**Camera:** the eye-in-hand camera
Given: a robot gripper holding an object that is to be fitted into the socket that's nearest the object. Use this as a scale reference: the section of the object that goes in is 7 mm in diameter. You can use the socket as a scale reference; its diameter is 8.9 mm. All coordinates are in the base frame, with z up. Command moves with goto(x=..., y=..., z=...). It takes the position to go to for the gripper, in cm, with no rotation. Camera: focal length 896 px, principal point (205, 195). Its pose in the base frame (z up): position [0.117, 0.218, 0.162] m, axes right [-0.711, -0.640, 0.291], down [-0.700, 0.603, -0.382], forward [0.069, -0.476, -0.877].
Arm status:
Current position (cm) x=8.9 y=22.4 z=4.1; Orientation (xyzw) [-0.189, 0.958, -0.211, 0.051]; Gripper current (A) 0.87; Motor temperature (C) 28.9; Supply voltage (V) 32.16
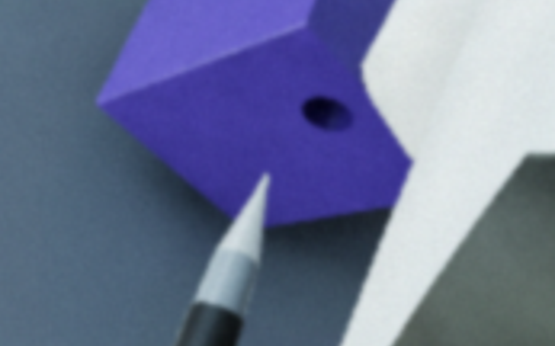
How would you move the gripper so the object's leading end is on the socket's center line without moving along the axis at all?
goto(x=8.3, y=22.2, z=3.9)
